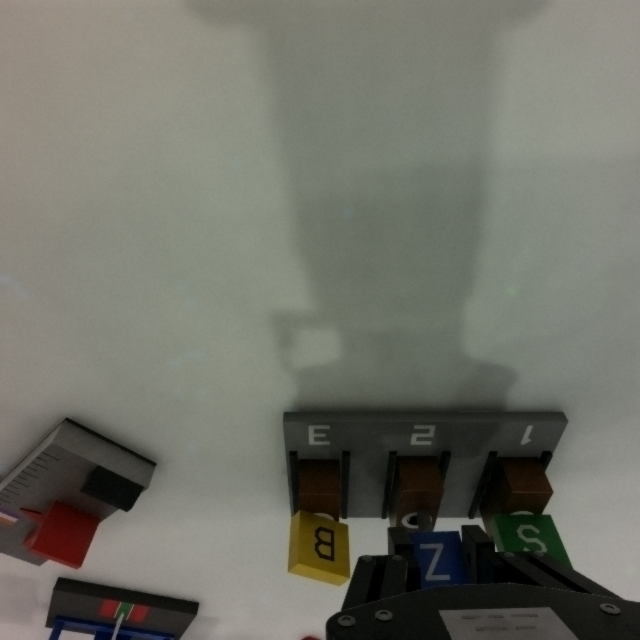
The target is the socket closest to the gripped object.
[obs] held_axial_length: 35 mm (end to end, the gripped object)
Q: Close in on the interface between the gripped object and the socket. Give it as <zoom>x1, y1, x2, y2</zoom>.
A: <zoom>360, 460, 490, 590</zoom>
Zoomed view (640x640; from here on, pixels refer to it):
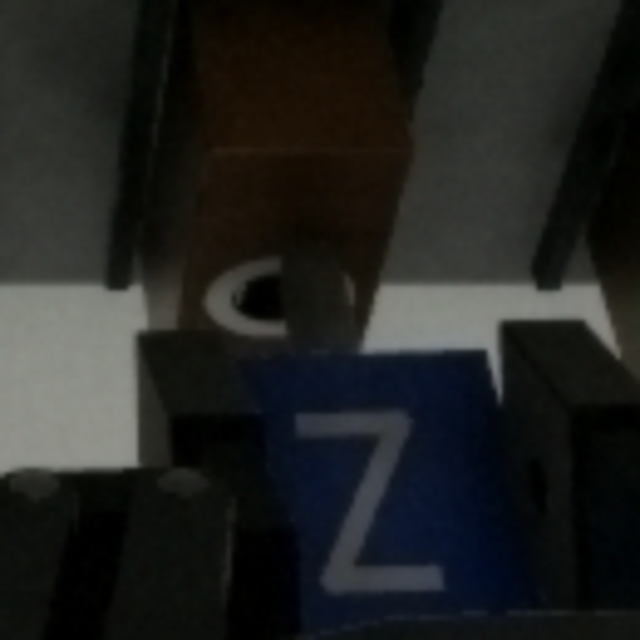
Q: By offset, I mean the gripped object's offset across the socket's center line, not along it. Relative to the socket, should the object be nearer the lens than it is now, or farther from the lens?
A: Farther
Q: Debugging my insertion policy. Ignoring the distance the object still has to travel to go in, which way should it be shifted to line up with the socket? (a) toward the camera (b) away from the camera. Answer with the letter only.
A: b
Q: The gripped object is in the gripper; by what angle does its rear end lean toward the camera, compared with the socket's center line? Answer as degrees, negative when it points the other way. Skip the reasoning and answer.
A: -5
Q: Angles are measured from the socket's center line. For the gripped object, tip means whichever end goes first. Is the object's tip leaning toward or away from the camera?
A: It's leaning toward the camera.
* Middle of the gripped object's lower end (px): (305, 250)
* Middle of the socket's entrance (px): (279, 297)
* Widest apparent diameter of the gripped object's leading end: 57 px
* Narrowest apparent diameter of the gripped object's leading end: 26 px
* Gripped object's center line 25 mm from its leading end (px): (363, 546)
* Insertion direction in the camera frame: [0.01, -0.60, 0.80]
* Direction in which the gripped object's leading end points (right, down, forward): [-0.02, -0.66, 0.75]
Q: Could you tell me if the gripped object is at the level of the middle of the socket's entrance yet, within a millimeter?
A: Yes
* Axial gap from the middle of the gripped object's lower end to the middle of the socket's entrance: 1 mm
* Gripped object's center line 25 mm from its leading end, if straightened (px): (358, 536)
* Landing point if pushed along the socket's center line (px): (303, 241)
